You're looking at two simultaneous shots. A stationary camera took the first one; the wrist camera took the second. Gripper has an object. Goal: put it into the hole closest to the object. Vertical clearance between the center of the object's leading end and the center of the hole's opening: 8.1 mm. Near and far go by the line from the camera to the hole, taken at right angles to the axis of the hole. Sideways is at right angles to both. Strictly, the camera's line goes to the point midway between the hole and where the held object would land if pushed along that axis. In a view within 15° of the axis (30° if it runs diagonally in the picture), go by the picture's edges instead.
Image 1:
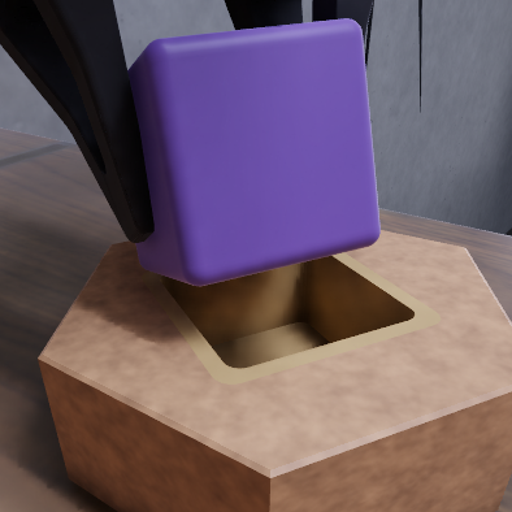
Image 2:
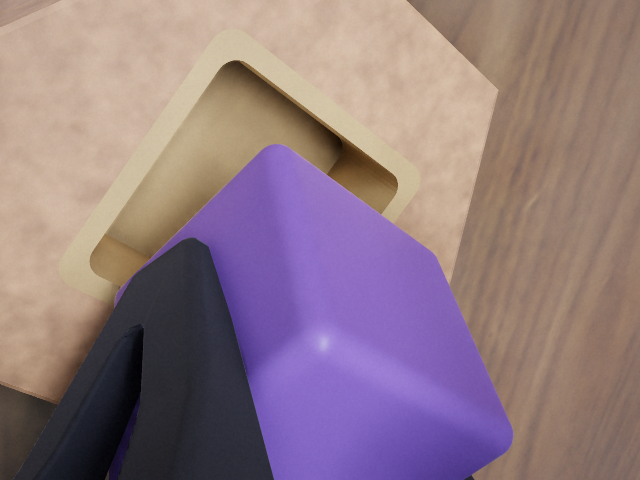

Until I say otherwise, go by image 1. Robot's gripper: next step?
Tilt the object's rear end 9° to the right and 17° nearer to the camera, pivoting on its leading end. Shift the object 6.3 mm to the right and 1.0 mm nearer to the camera. Then push it straight in.

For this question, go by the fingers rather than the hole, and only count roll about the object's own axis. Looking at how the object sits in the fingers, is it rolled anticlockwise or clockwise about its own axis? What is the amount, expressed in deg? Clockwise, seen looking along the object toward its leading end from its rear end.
1° anticlockwise
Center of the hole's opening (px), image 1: [277, 294]
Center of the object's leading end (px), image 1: [250, 260]
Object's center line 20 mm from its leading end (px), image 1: [235, 167]
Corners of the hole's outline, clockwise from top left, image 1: [156, 276], [309, 240], [422, 316], [231, 372]
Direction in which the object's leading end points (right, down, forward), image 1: [0.18, 0.95, 0.26]
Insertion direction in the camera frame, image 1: [0.06, 0.83, 0.55]
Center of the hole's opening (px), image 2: [254, 222]
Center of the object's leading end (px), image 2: [278, 270]
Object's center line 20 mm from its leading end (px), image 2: [296, 358]
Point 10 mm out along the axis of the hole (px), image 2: [274, 244]
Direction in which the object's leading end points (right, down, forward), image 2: [-0.18, -0.65, 0.74]
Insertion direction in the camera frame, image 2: [-0.40, -0.40, 0.82]
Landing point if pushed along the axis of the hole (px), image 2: [263, 251]
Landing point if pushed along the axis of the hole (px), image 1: [250, 292]

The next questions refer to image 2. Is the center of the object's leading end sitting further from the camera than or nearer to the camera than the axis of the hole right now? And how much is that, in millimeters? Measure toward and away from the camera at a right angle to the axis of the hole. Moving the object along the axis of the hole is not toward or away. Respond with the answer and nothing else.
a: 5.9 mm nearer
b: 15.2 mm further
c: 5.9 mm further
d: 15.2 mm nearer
c
